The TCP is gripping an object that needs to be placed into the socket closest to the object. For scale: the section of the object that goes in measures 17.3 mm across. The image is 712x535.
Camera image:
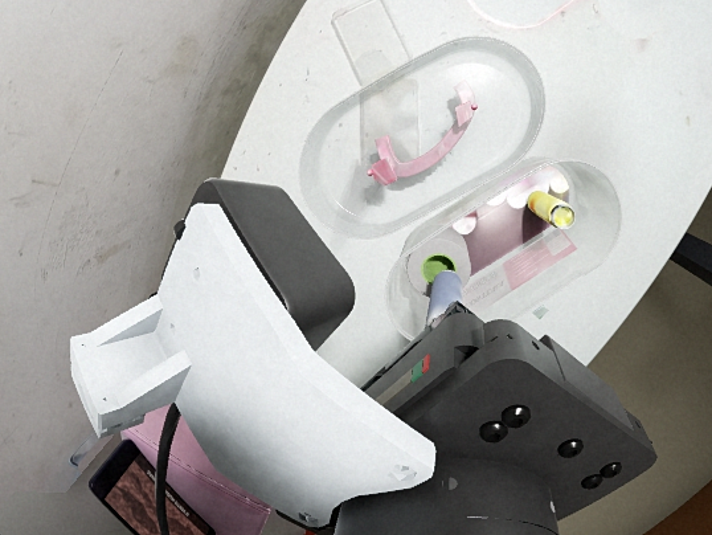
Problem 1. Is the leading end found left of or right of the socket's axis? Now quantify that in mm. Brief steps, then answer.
Leading end at [447, 280], socket at [438, 270]
Gap along the axis ≈ 14.8 mm
Pushed straight in, it lands at [447, 271]
Its miss has a component of 8.4 px right
Scale that way ≈ 1.58 px/mm
Offset = 8.4 / 1.58 = 5.3 mm
=> right, 5.3 mm
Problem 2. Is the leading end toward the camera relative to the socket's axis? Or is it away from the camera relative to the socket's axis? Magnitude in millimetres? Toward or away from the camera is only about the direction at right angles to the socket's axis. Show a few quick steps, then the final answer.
Leading end at [447, 280], socket at [438, 270]
Gap along the axis ≈ 14.8 mm
Pushed straight in, it lands at [447, 271]
Its miss has a component of 1.6 px away from the camera
Scale that way ≈ 1.47 px/mm
Offset = 1.6 / 1.47 = 1.1 mm
=> away, 1.1 mm
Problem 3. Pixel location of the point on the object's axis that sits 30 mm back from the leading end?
[445, 303]
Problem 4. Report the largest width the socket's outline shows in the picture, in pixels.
32 px
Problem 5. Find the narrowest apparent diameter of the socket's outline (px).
29 px
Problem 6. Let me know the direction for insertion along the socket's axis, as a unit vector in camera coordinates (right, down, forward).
[0.02, -0.30, 0.96]
